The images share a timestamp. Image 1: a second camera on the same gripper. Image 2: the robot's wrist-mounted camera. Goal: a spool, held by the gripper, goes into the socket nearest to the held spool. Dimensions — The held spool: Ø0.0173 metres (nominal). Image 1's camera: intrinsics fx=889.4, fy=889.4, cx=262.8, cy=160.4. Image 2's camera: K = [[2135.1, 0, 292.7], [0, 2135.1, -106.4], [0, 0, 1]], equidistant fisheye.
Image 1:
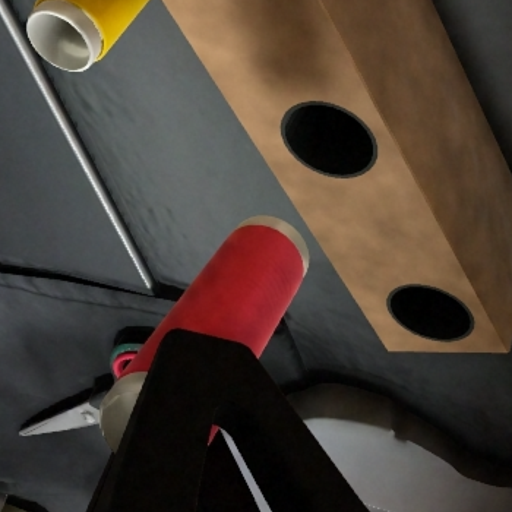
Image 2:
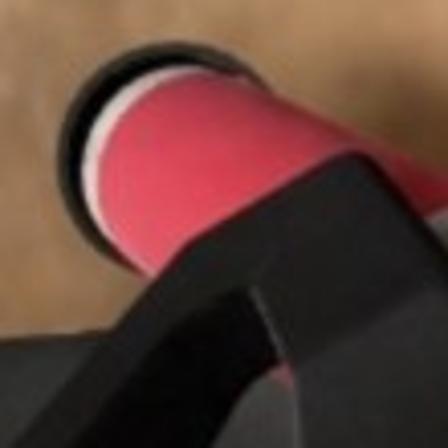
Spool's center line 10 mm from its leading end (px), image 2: (220, 191)

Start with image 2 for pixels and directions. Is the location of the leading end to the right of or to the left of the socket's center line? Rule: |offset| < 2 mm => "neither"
neither

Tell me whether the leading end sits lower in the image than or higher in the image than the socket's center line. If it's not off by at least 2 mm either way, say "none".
none

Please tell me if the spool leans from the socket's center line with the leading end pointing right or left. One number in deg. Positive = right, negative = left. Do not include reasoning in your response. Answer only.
-19
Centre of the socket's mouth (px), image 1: (328, 141)
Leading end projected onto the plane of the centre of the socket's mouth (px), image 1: (325, 139)
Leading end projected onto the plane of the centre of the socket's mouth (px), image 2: (179, 155)
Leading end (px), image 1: (270, 251)
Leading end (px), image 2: (179, 165)
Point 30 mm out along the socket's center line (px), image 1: (281, 236)

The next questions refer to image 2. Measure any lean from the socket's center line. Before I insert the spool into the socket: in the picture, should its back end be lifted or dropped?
Lifted
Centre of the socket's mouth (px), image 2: (175, 160)
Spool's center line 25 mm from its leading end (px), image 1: (226, 317)
